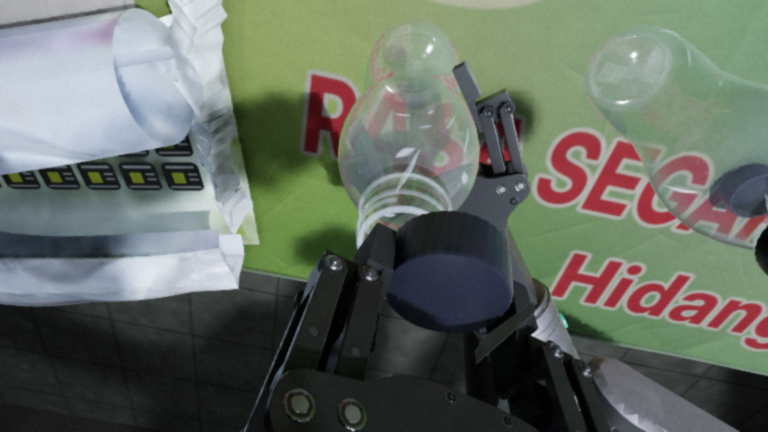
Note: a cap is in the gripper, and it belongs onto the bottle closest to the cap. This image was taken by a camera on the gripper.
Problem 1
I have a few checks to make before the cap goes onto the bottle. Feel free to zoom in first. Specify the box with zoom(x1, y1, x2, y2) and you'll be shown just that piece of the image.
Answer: zoom(250, 50, 620, 420)
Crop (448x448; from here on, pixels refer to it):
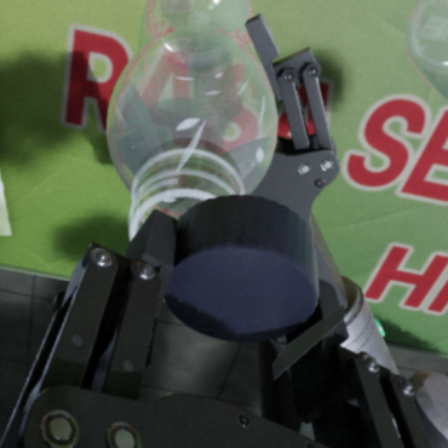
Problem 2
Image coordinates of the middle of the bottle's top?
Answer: (184, 238)
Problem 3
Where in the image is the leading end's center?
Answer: (240, 248)
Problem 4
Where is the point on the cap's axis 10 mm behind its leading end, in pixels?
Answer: (239, 275)
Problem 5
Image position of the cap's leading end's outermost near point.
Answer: (243, 194)
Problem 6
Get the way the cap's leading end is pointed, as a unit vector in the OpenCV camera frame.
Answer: [0.15, -0.66, 0.74]
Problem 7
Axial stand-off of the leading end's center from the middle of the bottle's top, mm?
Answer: 5.3 mm
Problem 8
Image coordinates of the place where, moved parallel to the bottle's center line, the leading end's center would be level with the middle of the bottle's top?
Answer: (240, 236)
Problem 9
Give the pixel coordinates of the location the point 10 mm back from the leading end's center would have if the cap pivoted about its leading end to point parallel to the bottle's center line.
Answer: (242, 273)
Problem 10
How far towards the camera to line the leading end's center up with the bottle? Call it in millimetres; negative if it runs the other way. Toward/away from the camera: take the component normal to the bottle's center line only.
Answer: -1.1
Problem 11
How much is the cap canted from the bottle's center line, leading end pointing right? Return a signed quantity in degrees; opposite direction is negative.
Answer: 4
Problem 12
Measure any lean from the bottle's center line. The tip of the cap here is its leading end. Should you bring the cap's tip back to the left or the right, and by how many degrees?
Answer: The left, 4°
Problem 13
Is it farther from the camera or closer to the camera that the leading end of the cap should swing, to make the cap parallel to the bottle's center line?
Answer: Farther
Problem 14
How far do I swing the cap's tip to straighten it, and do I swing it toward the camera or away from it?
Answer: 6°, away from the camera
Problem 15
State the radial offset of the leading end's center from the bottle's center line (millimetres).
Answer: 16.0
